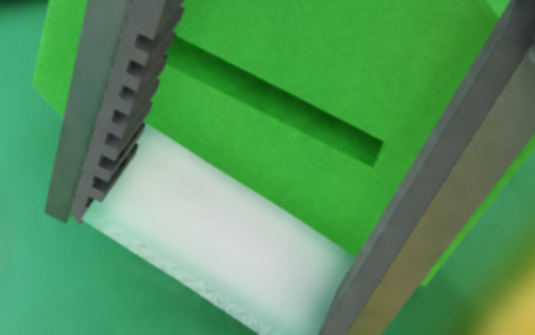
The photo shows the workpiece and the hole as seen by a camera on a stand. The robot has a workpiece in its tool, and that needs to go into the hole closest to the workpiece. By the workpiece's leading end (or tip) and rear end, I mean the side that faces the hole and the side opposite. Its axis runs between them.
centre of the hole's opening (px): (267, 98)
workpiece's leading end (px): (248, 193)
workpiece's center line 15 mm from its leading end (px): (213, 260)
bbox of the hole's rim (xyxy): [150, 27, 388, 168]
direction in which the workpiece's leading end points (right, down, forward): [0.37, -0.69, 0.62]
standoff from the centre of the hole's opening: 20.9 mm
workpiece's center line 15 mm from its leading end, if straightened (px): (212, 261)
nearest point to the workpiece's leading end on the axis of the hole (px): (221, 181)
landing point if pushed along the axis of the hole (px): (292, 109)

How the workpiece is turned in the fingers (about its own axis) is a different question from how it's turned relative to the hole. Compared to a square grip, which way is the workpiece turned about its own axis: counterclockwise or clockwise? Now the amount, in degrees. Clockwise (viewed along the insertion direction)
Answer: 11° clockwise

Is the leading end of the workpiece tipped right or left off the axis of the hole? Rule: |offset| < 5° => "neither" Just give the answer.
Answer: neither

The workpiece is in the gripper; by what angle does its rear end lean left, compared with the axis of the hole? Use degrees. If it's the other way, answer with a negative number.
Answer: 0

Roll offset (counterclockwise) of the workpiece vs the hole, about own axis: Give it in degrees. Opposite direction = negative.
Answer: -10

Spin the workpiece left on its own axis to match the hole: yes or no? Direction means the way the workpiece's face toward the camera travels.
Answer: yes
